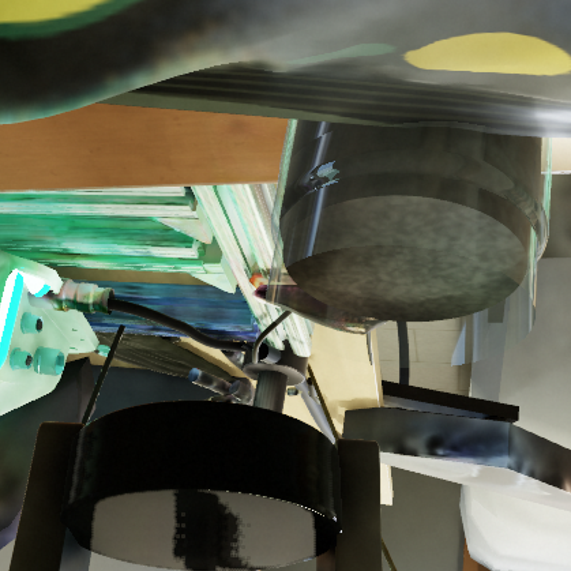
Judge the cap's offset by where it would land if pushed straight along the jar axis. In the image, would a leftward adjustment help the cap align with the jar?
No
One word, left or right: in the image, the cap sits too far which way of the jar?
left
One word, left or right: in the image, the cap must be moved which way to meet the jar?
right
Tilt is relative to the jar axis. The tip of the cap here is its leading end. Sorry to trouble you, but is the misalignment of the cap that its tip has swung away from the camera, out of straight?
Yes
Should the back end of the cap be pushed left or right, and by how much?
Left, 9°
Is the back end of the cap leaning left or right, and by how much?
Right, 9°
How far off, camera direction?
18.3 mm too far from the camera.
